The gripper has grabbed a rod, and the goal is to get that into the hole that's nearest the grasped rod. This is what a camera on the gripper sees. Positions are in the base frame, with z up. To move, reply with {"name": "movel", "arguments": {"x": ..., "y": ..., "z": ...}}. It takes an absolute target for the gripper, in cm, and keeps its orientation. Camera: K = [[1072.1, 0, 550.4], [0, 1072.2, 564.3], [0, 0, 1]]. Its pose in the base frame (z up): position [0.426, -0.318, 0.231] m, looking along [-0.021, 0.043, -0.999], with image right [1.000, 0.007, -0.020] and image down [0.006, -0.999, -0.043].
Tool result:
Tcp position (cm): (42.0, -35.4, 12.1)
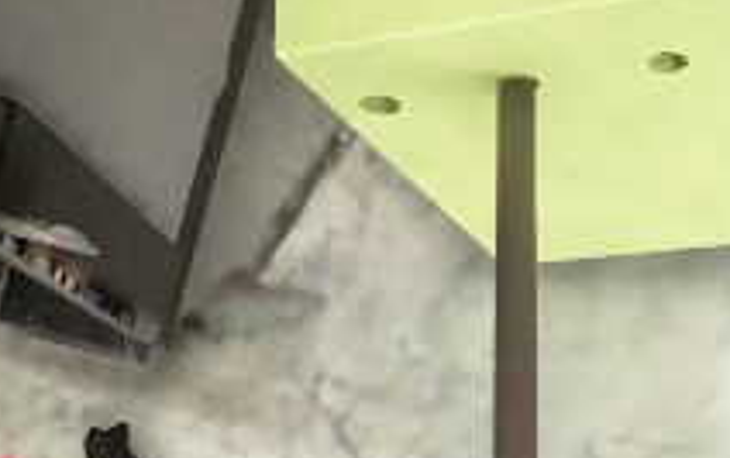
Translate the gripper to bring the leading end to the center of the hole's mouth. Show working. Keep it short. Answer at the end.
Now at (42.0, -35.4, 12.1)
Move by (0.0, 0.2, -0.2)
x: 42.0 + 0.0 = 42.0
y: -35.4 + 0.2 = -35.2
z: 12.1 - 0.2 = 11.9
=> {"name": "movel", "arguments": {"x": 42.0, "y": -35.2, "z": 11.9}}
